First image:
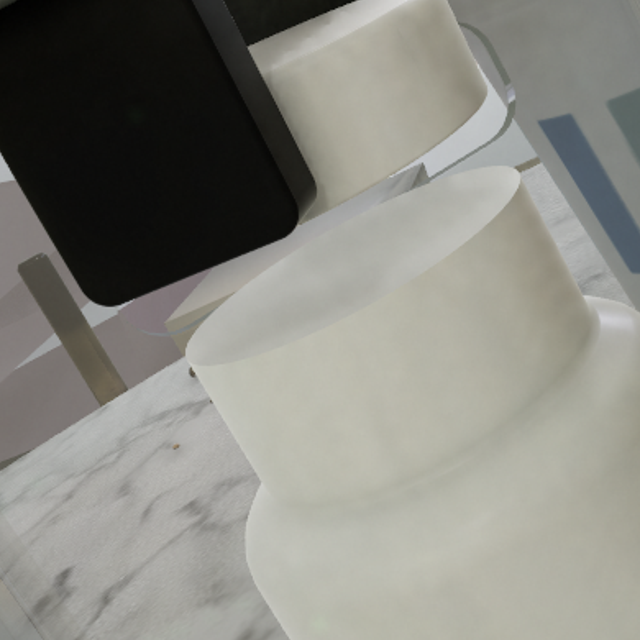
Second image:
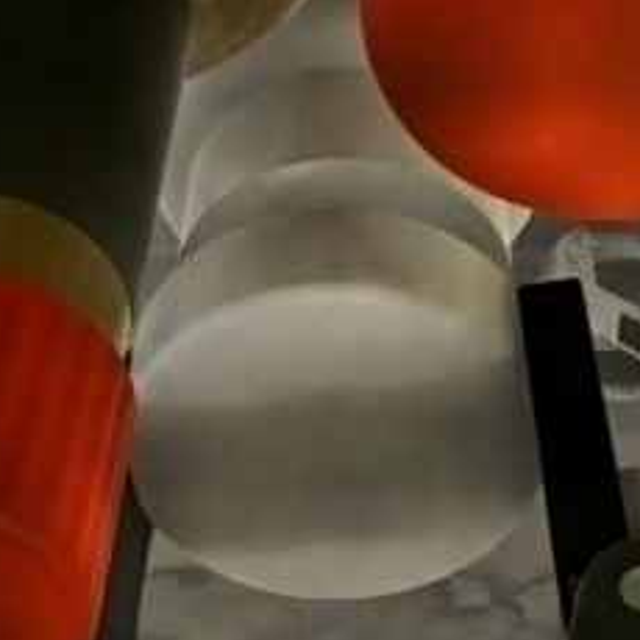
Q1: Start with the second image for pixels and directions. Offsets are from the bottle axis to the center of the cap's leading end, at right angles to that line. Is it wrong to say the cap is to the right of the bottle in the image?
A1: Yes

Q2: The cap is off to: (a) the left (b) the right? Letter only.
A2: a

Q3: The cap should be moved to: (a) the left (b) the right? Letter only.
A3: b

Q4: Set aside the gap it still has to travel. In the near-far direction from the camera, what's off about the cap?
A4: It's too far from the camera.

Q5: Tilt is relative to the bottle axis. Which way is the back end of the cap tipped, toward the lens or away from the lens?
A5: Toward the lens

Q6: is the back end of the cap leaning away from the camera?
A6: no
